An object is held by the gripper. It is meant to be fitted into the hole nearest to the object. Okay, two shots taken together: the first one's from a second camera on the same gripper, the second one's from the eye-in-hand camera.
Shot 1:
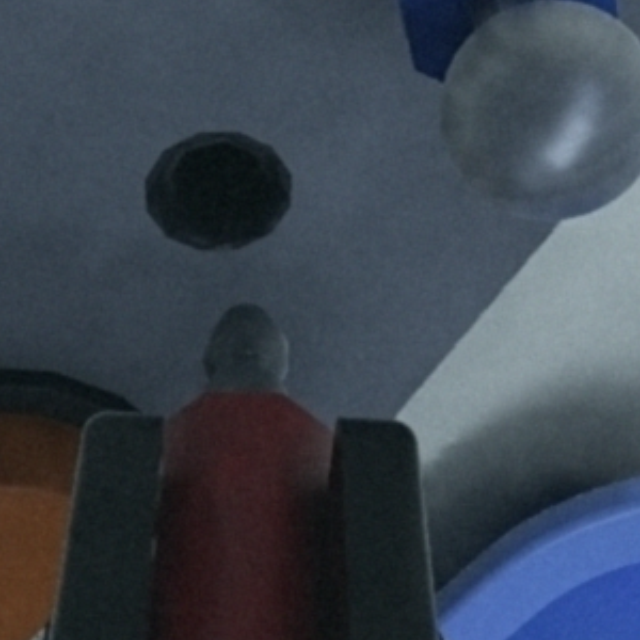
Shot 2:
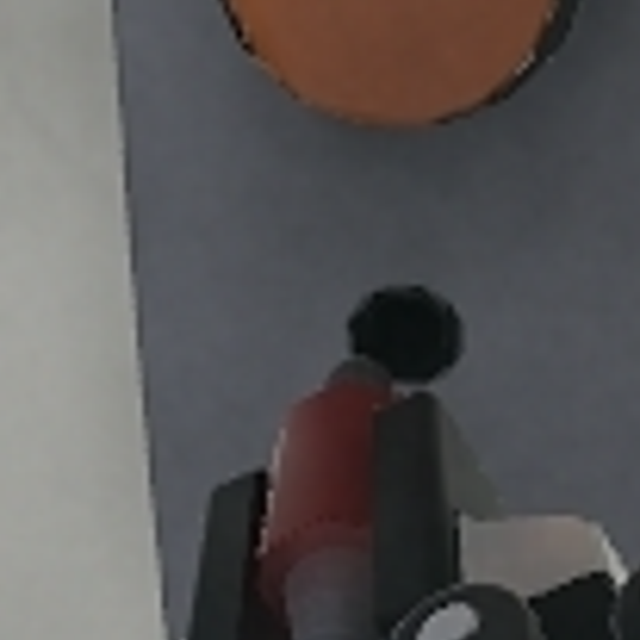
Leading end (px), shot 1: x=246, y=321
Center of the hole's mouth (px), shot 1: x=218, y=192
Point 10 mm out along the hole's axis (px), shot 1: x=223, y=252
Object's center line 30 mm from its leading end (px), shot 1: x=240, y=560
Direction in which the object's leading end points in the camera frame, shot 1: [0.00, -0.64, 0.77]
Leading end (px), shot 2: x=360, y=373
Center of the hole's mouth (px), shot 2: x=405, y=337
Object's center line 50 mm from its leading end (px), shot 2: x=339, y=618
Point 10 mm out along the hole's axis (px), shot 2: x=398, y=376
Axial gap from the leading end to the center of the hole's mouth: 14.9 mm
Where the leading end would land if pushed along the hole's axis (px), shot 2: x=372, y=315
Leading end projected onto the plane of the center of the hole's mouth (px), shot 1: x=238, y=228
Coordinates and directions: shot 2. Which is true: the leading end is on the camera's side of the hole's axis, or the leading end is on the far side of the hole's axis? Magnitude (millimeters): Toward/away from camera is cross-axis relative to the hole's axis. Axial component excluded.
Camera's side, 2.4 mm
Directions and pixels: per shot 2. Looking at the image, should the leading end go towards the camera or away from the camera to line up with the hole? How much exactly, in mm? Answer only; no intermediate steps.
Away, 2.4 mm
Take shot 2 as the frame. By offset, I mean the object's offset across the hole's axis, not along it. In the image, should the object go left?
No
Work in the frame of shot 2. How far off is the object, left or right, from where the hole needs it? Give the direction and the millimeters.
4.5 mm left
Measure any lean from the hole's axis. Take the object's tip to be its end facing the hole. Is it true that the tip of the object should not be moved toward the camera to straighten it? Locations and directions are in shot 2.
No
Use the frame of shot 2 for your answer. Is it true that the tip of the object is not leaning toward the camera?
Yes
